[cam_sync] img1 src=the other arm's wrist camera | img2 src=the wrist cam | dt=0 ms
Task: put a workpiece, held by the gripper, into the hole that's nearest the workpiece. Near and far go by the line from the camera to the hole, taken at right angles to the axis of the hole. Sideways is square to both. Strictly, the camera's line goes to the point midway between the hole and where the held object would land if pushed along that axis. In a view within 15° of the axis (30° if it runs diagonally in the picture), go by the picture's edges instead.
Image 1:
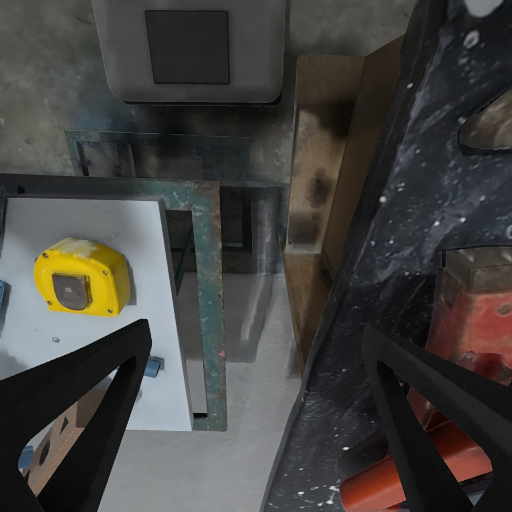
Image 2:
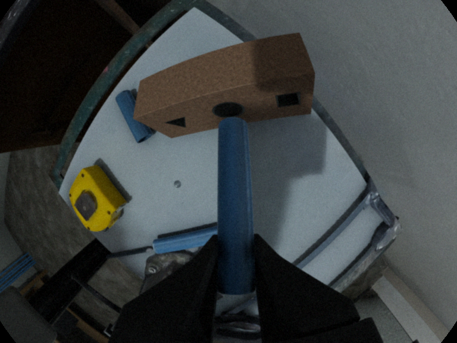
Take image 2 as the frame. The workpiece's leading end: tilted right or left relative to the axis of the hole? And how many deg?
right, 1°

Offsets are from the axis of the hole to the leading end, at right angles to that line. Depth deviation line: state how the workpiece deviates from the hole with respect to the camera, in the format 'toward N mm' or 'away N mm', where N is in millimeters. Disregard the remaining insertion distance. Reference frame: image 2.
toward 1.8 mm

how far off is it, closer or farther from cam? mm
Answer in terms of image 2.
closer, 1.8 mm

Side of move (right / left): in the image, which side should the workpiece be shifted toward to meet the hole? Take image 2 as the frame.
Left

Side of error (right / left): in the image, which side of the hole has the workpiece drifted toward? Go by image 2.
Right

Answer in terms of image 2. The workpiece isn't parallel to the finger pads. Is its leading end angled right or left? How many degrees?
0°

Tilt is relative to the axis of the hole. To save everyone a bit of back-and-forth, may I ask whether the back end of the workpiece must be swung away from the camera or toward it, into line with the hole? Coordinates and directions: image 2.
Away

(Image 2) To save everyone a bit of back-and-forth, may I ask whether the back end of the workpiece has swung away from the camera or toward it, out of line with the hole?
Toward
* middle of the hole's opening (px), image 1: [44, 452]
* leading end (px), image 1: [29, 455]
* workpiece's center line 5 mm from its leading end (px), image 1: [24, 457]
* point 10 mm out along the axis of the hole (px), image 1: [35, 453]
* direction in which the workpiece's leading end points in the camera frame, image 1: [0.59, 0.29, 0.75]
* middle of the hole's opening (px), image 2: [228, 110]
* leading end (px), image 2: [232, 125]
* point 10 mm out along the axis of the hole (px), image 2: [229, 121]
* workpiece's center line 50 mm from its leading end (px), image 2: [234, 191]
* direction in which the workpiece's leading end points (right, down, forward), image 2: [-0.01, -0.92, 0.38]
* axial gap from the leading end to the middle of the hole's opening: 14.3 mm
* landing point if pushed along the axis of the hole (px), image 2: [231, 109]
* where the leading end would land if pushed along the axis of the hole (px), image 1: [43, 455]
